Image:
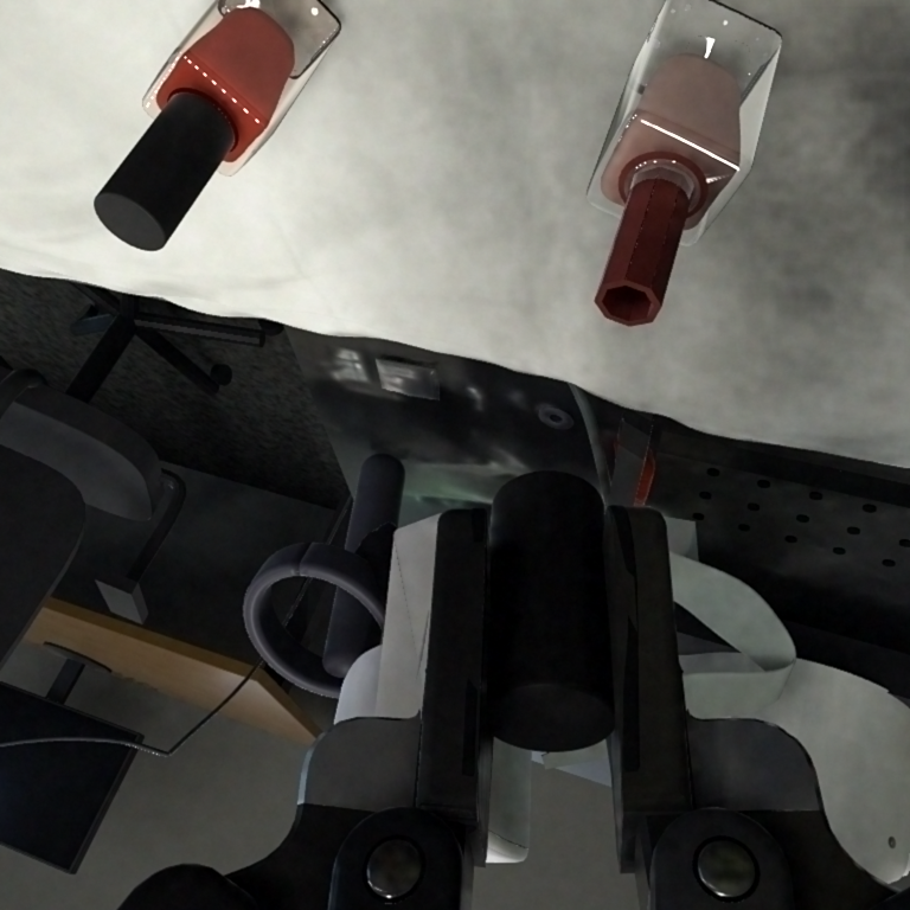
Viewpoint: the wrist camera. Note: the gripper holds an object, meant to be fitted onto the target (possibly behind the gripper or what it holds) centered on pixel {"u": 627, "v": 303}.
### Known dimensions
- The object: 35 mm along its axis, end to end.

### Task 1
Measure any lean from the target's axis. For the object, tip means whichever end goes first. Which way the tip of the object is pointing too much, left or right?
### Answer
It points too much to the left.

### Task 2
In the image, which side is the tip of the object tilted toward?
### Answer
Left

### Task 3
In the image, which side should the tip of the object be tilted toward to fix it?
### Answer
Right

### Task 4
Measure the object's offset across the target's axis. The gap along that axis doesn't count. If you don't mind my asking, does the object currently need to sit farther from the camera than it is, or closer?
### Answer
farther

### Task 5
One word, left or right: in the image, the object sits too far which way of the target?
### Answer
left

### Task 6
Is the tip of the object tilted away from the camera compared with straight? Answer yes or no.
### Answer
yes

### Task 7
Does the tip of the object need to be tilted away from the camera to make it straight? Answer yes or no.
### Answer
no

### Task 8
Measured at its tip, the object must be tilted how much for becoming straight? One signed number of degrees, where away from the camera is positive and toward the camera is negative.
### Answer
-18°
